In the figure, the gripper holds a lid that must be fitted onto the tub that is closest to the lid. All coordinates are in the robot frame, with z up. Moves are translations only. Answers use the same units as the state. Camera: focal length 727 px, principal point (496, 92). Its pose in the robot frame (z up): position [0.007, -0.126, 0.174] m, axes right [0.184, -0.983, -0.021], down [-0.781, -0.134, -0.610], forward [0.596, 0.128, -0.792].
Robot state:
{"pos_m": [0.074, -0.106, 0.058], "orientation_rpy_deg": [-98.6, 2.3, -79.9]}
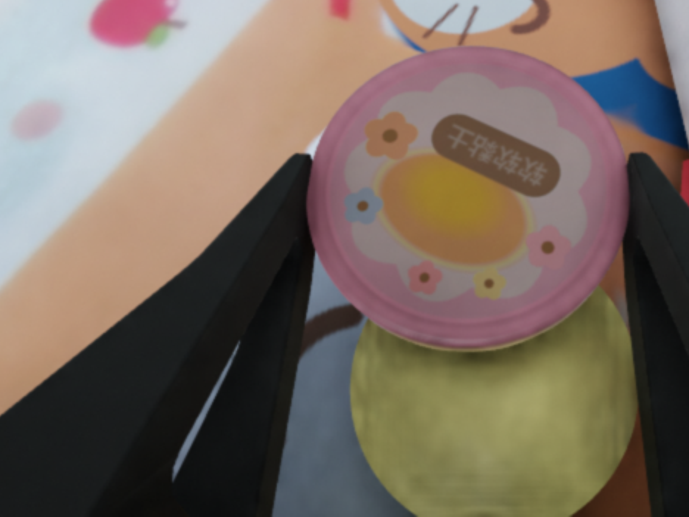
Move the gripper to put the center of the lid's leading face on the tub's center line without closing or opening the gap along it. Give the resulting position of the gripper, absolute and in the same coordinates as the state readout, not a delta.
[0.047, -0.115, 0.058]
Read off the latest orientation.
[-98.6, 2.3, -79.9]
